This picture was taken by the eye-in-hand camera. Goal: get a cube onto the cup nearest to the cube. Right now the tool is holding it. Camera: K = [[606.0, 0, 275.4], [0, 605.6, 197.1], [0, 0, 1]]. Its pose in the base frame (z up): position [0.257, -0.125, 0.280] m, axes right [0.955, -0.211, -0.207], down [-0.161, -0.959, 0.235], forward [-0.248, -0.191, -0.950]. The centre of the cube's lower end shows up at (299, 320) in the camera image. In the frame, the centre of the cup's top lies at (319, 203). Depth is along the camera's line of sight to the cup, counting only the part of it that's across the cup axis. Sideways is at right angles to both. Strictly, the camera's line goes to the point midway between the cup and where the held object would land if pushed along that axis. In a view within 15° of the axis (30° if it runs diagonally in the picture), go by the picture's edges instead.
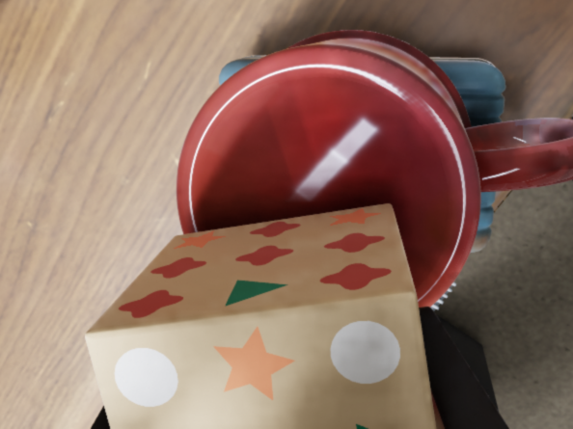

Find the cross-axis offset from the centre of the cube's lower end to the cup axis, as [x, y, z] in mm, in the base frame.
[10.3, 28.6, 0.0]
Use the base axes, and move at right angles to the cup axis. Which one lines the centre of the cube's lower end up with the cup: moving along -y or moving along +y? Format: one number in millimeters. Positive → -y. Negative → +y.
-29
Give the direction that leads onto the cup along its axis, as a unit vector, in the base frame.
[0.00, 0.00, -1.00]
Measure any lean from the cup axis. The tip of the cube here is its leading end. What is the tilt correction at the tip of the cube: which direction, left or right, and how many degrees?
Right, 5°
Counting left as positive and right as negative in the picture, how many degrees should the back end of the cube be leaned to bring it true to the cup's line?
5°
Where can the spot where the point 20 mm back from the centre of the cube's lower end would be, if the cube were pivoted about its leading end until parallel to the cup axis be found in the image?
(284, 357)
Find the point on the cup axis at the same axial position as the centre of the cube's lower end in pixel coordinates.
(315, 210)
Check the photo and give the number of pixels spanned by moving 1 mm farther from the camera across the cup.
3.7
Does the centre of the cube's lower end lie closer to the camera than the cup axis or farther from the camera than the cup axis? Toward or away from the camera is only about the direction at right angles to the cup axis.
farther
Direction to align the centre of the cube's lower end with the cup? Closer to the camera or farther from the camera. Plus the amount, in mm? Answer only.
29 mm closer
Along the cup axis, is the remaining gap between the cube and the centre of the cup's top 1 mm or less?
no
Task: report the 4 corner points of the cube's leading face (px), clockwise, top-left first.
(173, 234), (391, 201), (422, 404), (218, 424)
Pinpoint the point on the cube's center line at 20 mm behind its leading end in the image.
(292, 357)
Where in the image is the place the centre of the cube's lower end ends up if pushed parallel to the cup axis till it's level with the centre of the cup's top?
(303, 308)
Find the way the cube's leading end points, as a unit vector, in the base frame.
[-0.09, 0.02, -1.00]
